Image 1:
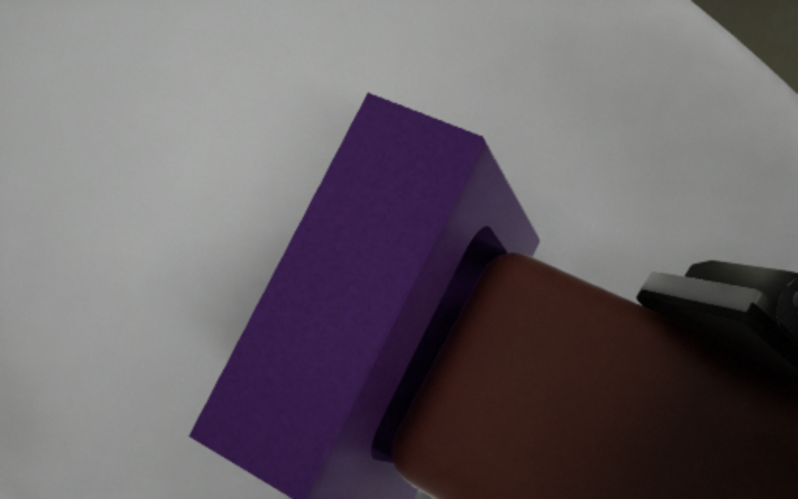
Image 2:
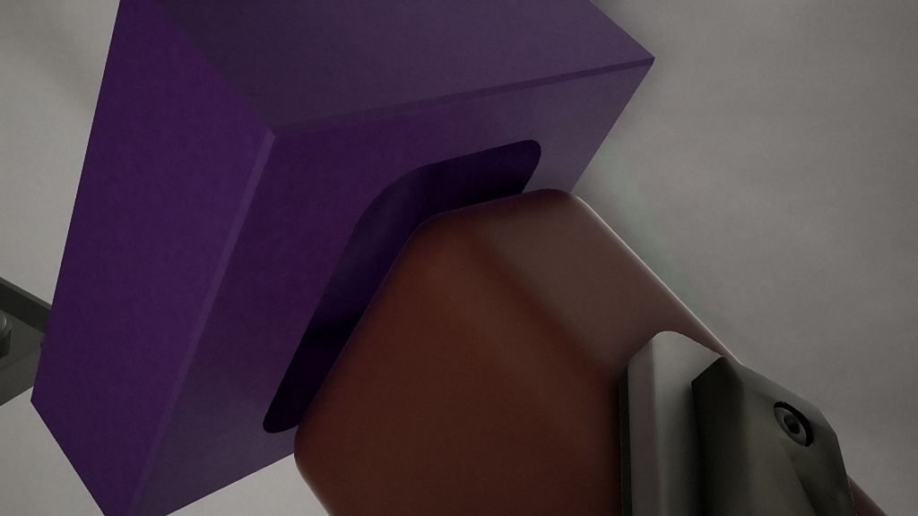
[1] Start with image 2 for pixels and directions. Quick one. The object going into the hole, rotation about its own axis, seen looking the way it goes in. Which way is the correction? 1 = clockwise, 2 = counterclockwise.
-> 2
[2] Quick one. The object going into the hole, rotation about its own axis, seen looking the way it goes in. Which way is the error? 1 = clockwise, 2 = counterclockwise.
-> 1
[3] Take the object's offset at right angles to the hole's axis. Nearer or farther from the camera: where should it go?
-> nearer
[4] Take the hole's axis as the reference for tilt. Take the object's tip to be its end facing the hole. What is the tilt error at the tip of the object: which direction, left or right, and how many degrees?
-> Right, 2°
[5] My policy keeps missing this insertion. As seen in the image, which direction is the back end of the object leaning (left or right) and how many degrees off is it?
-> Left, 2 degrees
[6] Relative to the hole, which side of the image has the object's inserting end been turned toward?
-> Right
